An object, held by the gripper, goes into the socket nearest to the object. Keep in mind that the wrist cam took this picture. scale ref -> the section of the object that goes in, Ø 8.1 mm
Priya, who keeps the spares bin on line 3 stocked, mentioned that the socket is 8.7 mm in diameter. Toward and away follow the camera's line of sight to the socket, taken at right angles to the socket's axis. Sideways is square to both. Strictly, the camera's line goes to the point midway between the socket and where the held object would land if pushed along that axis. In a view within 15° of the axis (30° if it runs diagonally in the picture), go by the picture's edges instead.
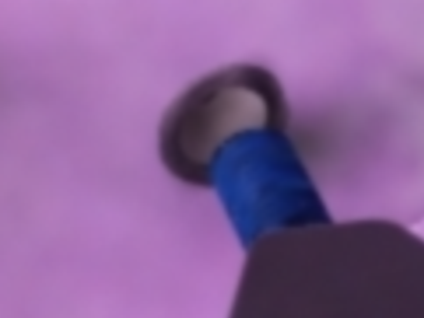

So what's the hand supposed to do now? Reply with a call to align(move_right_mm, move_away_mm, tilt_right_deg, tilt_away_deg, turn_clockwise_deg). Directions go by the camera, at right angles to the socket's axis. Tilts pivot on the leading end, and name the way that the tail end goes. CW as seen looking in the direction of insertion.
align(-0.2, -2.2, 6, 1, 0)

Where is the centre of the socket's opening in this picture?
(224, 128)

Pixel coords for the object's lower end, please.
(250, 160)

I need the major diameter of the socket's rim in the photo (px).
96

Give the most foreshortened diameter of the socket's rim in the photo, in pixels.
73

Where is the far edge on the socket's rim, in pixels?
(246, 157)

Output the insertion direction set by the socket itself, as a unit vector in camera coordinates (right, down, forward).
[-0.48, -0.49, 0.73]

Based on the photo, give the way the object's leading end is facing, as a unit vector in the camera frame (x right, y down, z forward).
[-0.38, -0.53, 0.75]

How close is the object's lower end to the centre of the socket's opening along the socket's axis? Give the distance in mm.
3.3 mm

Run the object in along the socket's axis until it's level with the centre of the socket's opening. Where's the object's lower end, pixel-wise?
(237, 141)

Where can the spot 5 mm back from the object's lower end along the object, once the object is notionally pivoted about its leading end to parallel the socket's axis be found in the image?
(272, 189)
